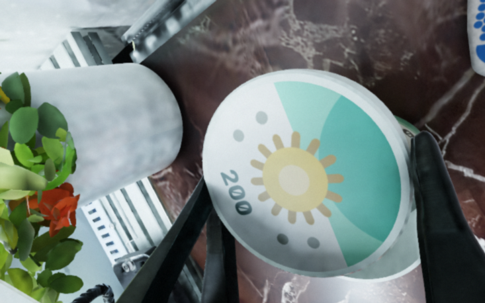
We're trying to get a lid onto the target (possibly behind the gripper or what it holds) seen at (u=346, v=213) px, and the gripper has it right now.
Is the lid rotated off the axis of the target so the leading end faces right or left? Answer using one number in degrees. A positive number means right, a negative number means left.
-1
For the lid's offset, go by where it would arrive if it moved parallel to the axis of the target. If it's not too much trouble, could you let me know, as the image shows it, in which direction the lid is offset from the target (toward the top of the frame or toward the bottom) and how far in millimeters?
Toward the top of the frame, 29 mm
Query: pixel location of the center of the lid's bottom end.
x=304, y=170
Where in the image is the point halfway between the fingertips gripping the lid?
x=299, y=166
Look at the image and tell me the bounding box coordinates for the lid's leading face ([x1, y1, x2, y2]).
[221, 70, 412, 256]
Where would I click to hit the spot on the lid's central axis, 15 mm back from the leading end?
x=291, y=183
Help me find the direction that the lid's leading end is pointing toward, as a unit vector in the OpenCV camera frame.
[0.45, -0.30, 0.84]
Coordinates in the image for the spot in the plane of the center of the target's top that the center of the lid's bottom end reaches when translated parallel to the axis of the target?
x=321, y=153
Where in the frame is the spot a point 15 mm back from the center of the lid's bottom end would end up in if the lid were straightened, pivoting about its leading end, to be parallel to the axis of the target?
x=290, y=183
